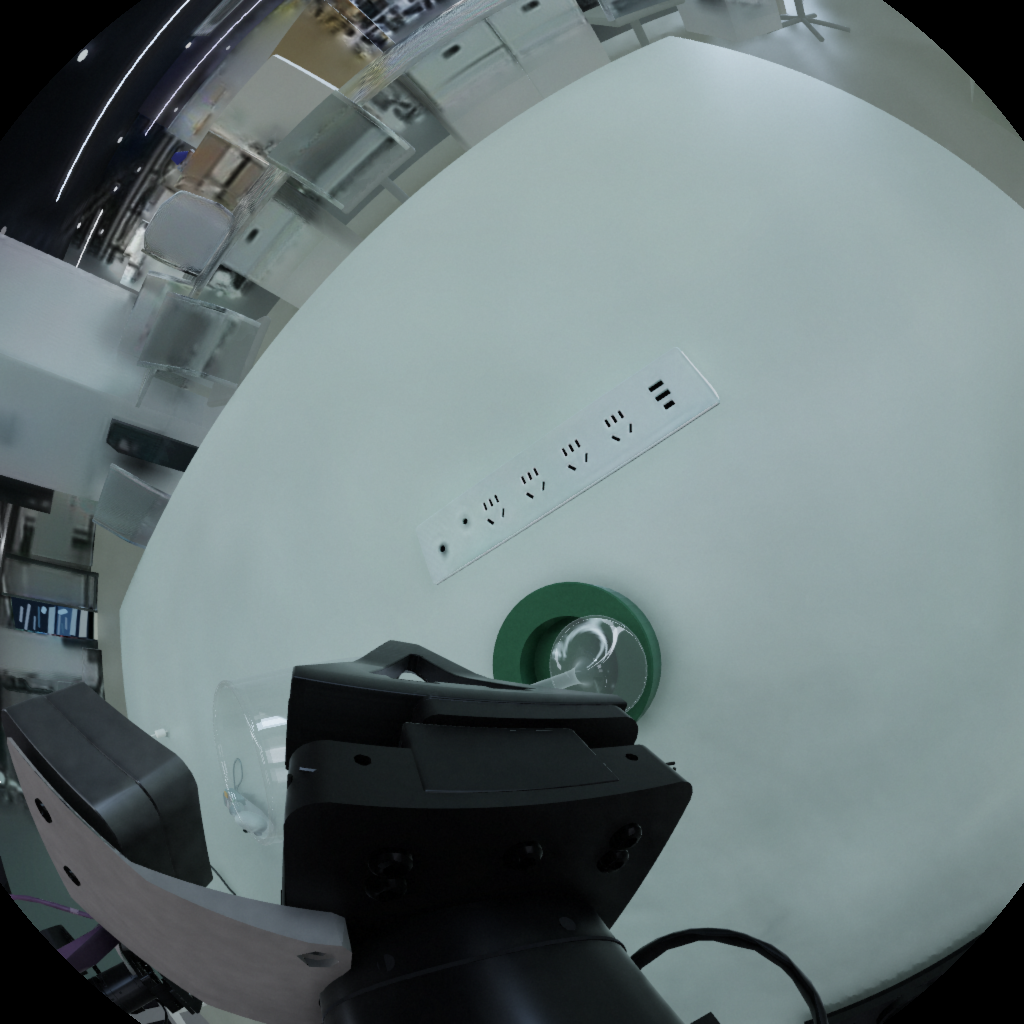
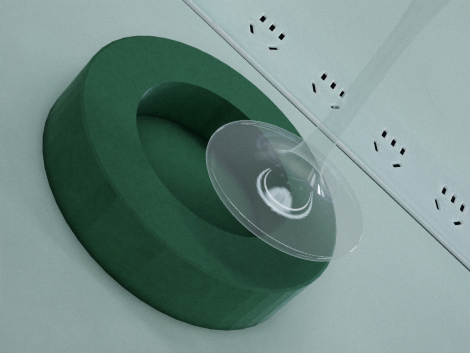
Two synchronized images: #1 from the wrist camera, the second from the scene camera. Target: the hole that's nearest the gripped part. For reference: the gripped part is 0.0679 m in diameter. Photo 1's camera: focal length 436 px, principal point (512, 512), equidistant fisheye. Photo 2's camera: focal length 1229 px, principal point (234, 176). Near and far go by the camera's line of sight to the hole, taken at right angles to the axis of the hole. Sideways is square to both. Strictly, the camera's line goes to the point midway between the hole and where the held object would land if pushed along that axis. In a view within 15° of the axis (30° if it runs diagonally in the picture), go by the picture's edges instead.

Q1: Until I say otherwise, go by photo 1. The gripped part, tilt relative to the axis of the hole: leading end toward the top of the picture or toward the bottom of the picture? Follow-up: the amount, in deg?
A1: up, 1 deg

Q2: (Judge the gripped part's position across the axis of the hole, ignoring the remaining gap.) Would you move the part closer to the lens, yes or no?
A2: No

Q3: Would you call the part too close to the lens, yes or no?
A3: Yes

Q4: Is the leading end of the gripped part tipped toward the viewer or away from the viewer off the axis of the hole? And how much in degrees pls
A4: toward, 8 deg

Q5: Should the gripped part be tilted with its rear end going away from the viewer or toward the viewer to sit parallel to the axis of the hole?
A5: toward

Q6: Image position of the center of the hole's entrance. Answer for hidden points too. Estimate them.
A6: (566, 668)

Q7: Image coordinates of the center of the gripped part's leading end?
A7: (597, 668)

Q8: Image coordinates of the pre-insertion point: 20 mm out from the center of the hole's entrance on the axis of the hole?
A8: (554, 672)

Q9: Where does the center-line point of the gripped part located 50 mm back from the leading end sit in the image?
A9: (555, 683)

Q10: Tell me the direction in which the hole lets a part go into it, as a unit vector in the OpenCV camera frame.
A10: [0.50, 0.20, 0.84]

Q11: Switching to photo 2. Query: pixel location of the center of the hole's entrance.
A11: (216, 157)

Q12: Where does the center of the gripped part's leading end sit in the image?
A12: (284, 191)

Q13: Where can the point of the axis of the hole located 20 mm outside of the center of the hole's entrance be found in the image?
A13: (247, 126)

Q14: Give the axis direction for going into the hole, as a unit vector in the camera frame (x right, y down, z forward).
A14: [-0.59, 0.57, 0.56]

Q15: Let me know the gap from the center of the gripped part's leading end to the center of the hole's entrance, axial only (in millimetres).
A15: 15.7 mm

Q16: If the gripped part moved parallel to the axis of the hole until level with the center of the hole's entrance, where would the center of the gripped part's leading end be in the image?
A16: (258, 214)

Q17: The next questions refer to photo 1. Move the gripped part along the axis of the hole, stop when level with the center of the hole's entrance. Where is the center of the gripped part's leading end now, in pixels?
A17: (605, 665)
